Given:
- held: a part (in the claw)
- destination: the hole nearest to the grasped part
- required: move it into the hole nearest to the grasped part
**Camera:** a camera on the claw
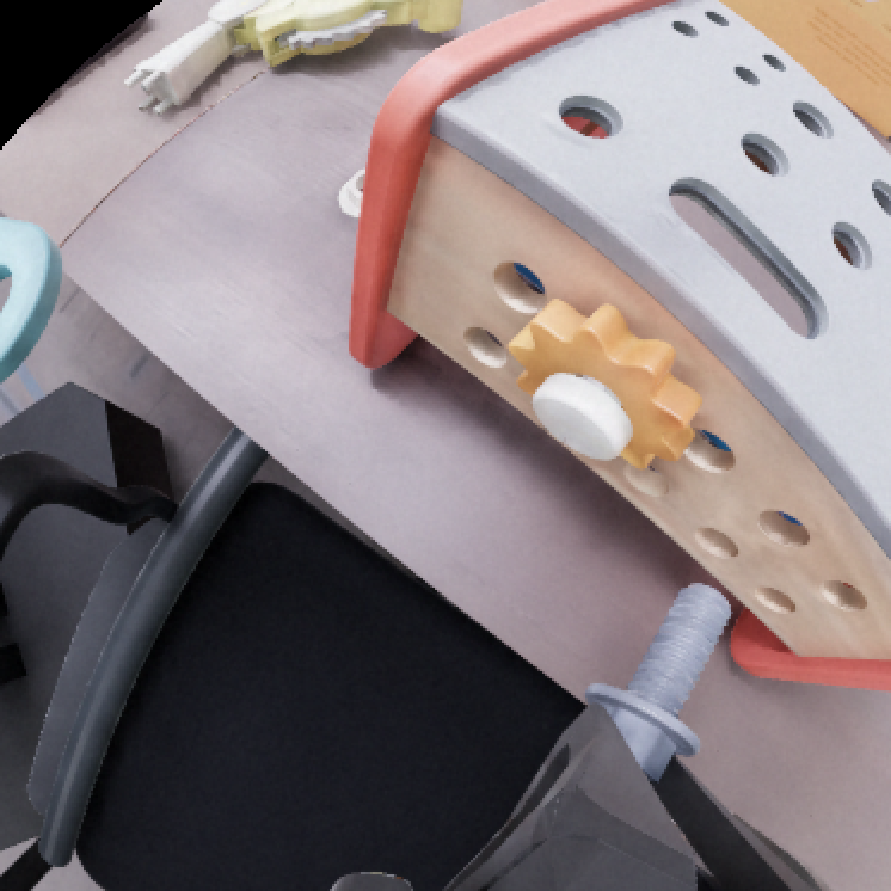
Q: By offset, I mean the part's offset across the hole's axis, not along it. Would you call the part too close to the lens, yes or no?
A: Yes
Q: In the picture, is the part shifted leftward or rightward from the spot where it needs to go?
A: It's shifted leftward.
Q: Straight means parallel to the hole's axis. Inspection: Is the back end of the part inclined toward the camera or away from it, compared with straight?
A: The back end is inclined 4.0° toward the camera.
